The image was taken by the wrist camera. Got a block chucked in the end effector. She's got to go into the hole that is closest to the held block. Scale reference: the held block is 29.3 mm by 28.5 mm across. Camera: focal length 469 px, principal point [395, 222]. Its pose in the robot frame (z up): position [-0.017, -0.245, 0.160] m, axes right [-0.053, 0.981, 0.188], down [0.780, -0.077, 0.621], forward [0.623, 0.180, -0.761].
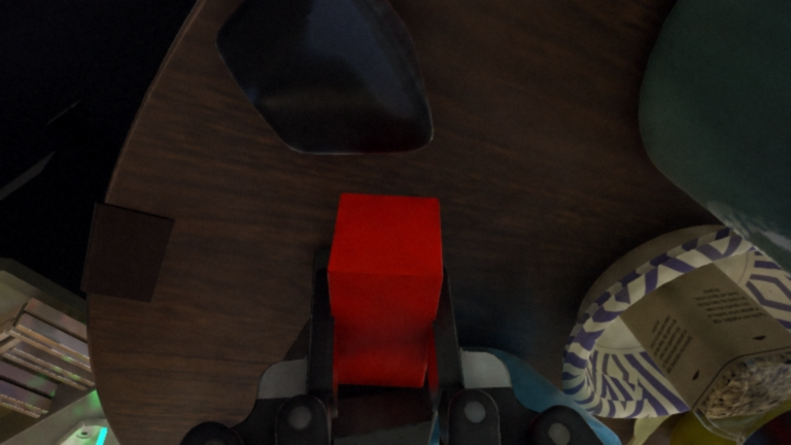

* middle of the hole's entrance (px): [369, 355]
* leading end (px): [382, 347]
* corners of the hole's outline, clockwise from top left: [324, 327], [400, 318], [418, 387], [331, 400]
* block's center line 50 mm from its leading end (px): [386, 254]
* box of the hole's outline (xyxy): [324, 318, 418, 400]
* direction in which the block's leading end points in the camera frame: [-0.04, 0.71, 0.70]
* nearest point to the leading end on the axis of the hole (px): [369, 347]
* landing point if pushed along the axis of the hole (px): [381, 356]

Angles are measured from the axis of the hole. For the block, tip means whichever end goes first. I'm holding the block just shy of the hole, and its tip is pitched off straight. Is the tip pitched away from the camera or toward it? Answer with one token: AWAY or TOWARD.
AWAY

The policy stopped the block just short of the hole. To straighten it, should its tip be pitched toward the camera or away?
Its tip should be pitched toward the camera.

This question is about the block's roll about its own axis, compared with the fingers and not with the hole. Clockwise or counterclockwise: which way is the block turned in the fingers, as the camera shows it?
clockwise

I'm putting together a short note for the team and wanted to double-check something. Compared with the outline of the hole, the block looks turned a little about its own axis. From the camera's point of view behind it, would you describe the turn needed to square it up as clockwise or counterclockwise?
Counterclockwise

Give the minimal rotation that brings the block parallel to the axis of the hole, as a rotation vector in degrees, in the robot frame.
[0, -6, -2]

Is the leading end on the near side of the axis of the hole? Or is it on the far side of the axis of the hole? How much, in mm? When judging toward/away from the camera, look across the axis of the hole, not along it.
0.0 mm

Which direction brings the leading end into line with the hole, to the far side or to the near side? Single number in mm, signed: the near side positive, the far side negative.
0.0

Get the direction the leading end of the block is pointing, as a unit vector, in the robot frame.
[0.99, 0.03, -0.11]

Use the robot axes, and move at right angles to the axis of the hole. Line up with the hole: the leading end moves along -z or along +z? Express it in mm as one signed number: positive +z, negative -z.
-0.8

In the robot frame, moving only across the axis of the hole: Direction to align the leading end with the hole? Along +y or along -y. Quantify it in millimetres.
-y, 4.4 mm

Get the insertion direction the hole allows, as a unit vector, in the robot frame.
[1.00, 0.00, 0.00]
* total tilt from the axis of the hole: 6 deg
